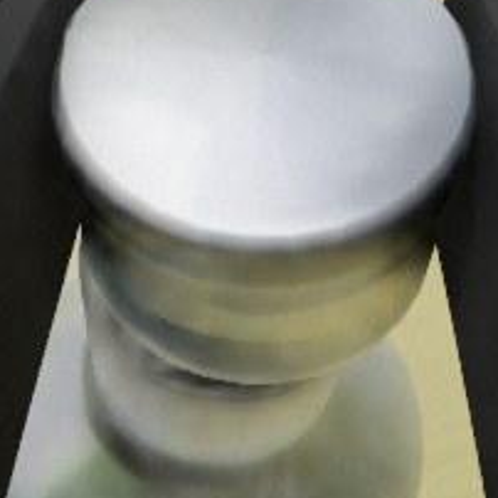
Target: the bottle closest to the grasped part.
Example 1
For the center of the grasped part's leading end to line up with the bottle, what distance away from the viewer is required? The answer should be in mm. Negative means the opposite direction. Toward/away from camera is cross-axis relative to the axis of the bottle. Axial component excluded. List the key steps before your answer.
Leading end at (258, 231), bottle at (228, 258)
Gap along the axis ≈ 6.6 mm
Pushed straight on, it lands at (251, 266)
Its miss has a component of 4.9 px toward the viewer
Scale that way ≈ 9.63 px/mm
Offset = 4.9 / 9.63 = 0.5 mm
Answer: 0.5
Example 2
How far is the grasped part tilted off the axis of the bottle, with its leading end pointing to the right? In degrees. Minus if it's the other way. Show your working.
Leading end at (258, 231)
20 mm back along its center line: (265, 78)
If it were straight, that would be at (285, 84)
The difference has a component of 21.2 px to the left
At about 14.81 px/mm, that's 21.2 / 14.81 = 1.4 mm
Its tail end leans asin(1.4 / 20) = 4° that way, so its leading end points to the right
Answer: 4
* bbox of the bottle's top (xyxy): [79, 138, 376, 396]
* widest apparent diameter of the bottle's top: 300 px
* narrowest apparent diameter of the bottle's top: 257 px
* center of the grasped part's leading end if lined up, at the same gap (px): (234, 221)
